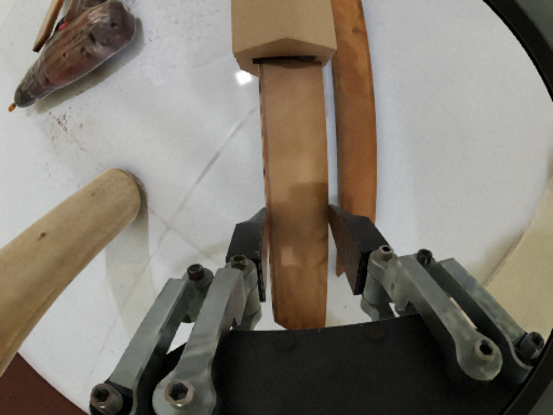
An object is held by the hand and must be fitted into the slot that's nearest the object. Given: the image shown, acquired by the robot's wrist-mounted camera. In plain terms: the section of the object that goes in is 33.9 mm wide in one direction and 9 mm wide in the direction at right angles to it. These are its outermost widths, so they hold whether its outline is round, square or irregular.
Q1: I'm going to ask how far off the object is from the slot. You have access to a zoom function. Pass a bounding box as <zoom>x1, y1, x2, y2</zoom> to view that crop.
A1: <zoom>140, 20, 420, 300</zoom>
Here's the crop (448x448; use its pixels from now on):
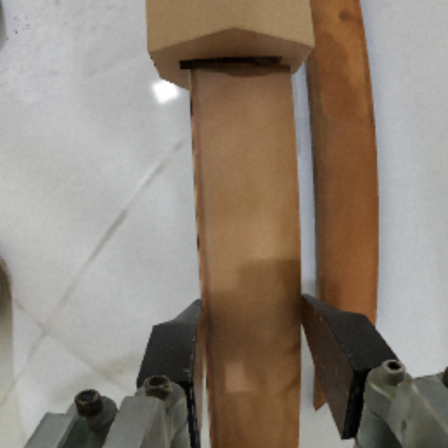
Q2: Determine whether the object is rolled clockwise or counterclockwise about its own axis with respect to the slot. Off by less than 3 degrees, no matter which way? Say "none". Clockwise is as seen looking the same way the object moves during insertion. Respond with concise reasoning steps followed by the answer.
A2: Across its leading end, its midline runs from [189, 65] to [286, 68]
Matched to the slot, that would run from [189, 68] to [288, 65]
So it's rolled about 9° clockwise
=> clockwise
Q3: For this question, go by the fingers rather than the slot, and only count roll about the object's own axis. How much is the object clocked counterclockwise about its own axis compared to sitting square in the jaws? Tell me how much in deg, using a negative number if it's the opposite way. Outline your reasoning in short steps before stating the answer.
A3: Across its leading end, its midline runs from [189, 65] to [286, 68]
Square in the fingers, that would run from [189, 68] to [288, 65]
So it's rolled about 9° clockwise
=> -9
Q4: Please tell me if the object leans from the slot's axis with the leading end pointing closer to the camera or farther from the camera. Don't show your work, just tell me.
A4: farther
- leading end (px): [239, 65]
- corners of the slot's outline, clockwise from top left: [177, 60], [283, 56], [279, 65], [180, 69]
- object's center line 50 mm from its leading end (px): [247, 207]
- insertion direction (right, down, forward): [-0.06, -0.96, -0.26]
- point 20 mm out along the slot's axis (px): [234, 116]
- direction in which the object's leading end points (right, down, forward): [-0.05, -0.98, -0.21]
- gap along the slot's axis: 1.7 mm
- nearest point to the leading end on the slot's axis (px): [230, 66]
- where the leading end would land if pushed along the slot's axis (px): [238, 61]
